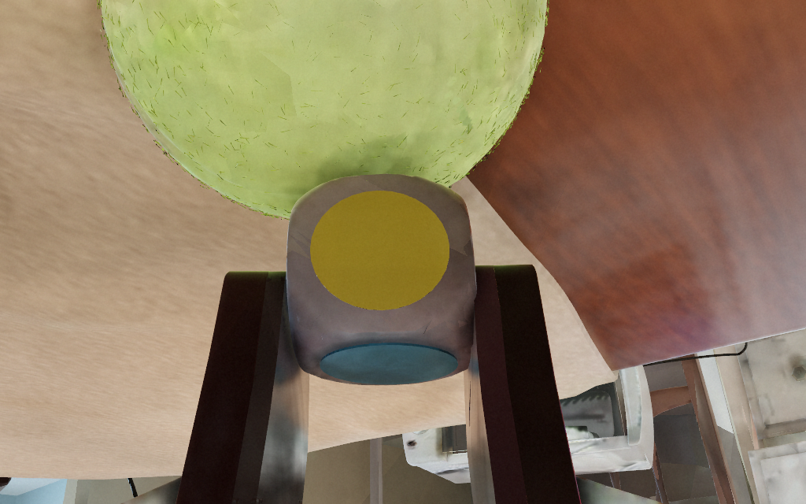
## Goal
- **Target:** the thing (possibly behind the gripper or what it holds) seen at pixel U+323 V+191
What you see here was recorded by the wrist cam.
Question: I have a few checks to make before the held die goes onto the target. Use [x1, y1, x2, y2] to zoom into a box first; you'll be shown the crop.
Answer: [140, 0, 610, 470]
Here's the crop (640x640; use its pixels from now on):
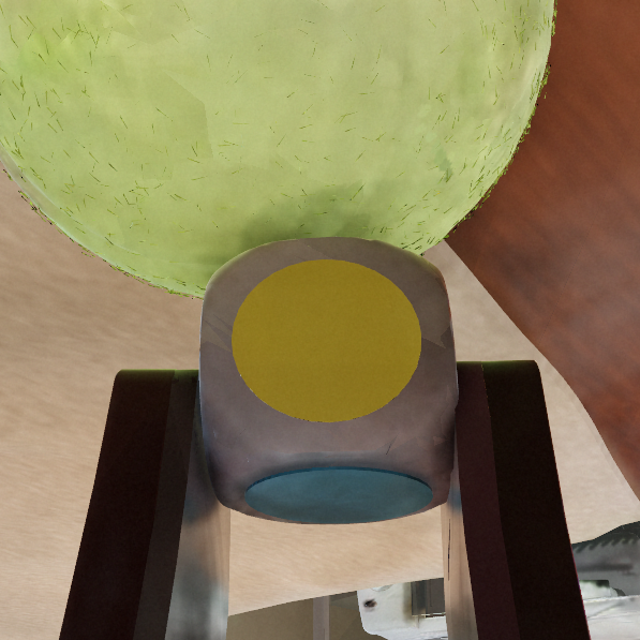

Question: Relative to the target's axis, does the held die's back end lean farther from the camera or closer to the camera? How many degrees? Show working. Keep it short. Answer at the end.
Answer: If it were straight, the held die would be seen about 59° from end-on
It's seen about 60° from end-on
Its back end leans 60 - 59 = 1° farther from the camera, so its leading end points closer to the camera
Final answer: 1° farther

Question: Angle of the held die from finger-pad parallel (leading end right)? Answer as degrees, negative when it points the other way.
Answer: -1

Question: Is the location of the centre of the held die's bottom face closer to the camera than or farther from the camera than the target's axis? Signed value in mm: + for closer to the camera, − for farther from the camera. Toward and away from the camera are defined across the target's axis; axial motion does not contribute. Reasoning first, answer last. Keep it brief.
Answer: Leading end at [328, 289], target at [250, 260]
Gap along the axis ≈ 5.9 mm
Pushed straight on, it lands at [327, 234]
Its miss has a component of 26.8 px closer to the camera
Scale that way ≈ 5.81 px/mm
Offset = 26.8 / 5.81 = 4.6 mm
Final answer: 4.6

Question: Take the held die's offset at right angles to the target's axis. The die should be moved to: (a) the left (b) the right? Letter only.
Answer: a

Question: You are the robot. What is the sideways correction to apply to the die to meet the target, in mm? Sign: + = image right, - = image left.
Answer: -7.3 mm
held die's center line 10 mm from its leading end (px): [329, 391]
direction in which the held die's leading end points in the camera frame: [-0.03, -0.89, 0.45]
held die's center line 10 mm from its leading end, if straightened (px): [329, 390]
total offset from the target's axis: 8.6 mm
